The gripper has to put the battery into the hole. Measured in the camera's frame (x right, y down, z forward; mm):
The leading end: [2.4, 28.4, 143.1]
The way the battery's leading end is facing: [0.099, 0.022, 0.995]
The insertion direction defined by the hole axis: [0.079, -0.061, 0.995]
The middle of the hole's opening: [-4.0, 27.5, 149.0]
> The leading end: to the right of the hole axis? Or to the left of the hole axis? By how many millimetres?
Right, 6.8 mm
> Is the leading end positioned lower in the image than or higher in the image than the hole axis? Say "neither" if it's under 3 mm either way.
neither
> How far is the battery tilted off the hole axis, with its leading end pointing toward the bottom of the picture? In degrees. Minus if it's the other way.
5
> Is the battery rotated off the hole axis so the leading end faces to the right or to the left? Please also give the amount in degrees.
Right, 1 degree
